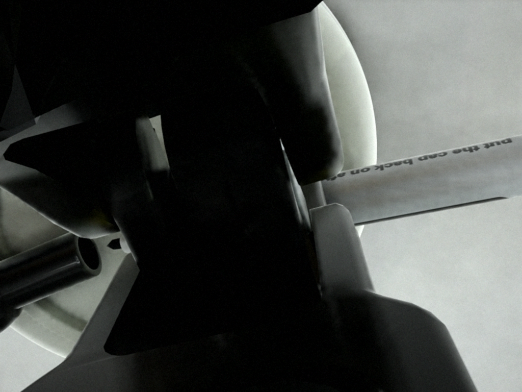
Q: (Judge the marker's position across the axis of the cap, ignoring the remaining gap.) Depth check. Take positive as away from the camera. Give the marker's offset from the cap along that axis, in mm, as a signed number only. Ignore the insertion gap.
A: -1.9
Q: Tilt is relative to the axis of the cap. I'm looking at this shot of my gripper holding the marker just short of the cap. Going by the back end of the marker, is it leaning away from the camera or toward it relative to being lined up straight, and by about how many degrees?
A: Toward the camera, 6°
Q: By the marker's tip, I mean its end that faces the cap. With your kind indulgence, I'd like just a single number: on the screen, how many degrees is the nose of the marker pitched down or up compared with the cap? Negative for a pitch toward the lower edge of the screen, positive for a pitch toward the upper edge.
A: +10°
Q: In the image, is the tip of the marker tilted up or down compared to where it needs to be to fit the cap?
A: up
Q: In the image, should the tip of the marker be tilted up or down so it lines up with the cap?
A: down
